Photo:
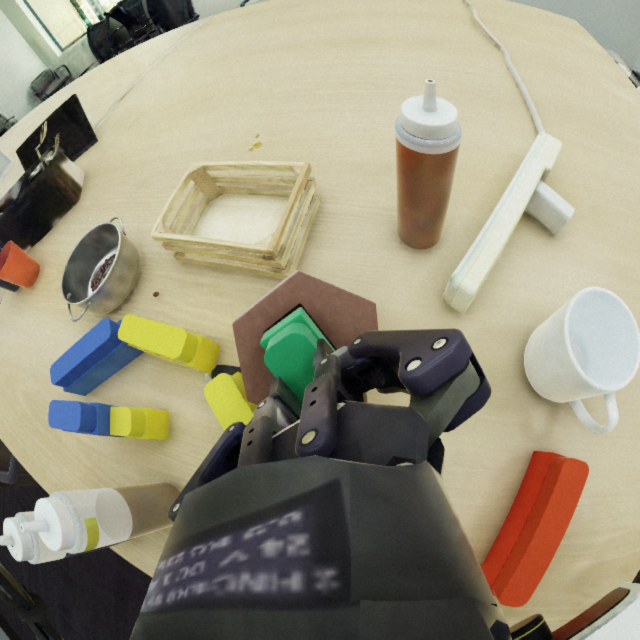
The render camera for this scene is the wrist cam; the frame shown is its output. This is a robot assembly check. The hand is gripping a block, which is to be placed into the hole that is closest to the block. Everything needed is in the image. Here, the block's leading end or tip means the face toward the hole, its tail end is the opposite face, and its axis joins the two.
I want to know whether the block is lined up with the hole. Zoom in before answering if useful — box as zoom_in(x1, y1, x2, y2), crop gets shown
zoom_in(210, 270, 380, 440)
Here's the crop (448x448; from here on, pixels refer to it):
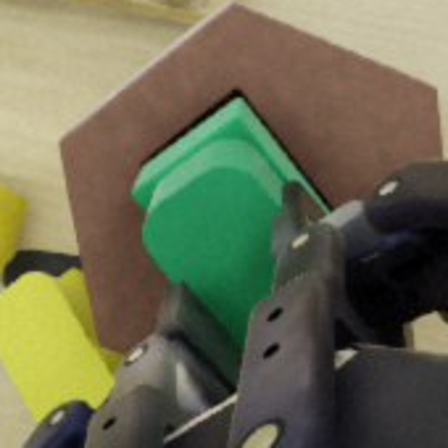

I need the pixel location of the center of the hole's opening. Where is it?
(263, 221)

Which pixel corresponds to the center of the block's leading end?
(265, 229)

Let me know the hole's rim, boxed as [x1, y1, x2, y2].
[136, 86, 385, 345]

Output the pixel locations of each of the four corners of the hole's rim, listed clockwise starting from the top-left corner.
(136, 165), (237, 86), (385, 273), (288, 345)

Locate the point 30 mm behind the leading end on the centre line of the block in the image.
(267, 279)

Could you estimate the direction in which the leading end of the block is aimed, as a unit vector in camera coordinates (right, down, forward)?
[-0.04, -0.26, 0.97]

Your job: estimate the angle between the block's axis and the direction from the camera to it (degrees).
22°

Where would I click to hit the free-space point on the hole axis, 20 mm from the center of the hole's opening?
(269, 244)

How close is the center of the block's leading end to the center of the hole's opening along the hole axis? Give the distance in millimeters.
9.1 mm

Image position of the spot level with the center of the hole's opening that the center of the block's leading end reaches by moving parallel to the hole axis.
(263, 219)

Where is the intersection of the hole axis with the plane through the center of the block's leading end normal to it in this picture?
(266, 231)

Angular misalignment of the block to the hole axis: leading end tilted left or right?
right

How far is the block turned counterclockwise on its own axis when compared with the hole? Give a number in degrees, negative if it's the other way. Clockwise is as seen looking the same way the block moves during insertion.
-1

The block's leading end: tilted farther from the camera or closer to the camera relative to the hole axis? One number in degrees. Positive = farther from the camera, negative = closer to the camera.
-4

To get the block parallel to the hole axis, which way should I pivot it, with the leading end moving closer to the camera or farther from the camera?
farther

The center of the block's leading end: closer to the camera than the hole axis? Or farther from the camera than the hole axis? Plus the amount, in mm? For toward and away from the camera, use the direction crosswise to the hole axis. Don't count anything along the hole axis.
closer, 0.7 mm

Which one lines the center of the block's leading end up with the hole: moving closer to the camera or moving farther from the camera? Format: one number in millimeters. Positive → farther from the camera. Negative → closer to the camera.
0.7
